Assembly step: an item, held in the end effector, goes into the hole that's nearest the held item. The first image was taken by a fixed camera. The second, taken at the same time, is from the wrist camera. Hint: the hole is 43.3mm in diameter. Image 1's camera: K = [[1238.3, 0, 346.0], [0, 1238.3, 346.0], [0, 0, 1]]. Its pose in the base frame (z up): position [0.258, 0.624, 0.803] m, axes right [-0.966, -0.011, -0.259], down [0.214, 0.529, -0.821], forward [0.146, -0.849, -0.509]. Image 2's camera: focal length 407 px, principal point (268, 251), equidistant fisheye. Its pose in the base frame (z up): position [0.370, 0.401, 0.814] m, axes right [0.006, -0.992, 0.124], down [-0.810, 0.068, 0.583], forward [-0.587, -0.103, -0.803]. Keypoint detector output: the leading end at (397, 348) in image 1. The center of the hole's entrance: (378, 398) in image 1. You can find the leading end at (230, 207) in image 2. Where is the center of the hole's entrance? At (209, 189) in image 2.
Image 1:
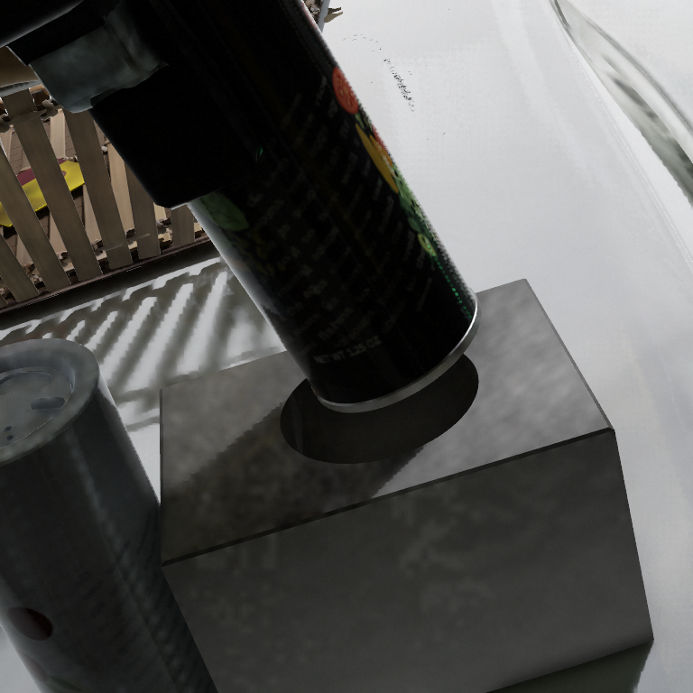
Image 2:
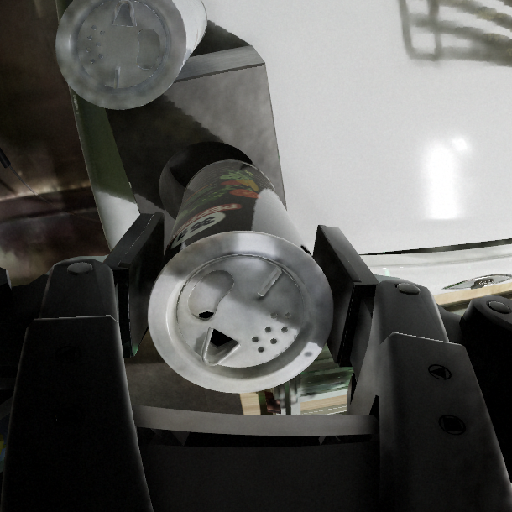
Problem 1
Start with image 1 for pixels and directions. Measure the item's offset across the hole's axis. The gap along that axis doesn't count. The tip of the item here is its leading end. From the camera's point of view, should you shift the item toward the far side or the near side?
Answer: The near side

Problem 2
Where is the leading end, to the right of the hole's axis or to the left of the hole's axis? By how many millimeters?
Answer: right, 7.0 mm

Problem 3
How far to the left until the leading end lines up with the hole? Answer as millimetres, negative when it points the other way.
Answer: 7.0

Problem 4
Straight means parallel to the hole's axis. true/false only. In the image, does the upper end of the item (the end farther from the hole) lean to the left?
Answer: true

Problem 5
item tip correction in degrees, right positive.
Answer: -14
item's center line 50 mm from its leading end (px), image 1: (277, 159)
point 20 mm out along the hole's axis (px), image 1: (354, 319)
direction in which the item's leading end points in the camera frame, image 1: [0.49, 0.74, 0.46]
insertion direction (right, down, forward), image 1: [0.26, 0.82, 0.51]
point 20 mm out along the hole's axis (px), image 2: (209, 212)
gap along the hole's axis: 6.1 mm
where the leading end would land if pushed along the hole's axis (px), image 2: (229, 200)
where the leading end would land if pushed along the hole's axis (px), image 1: (404, 371)
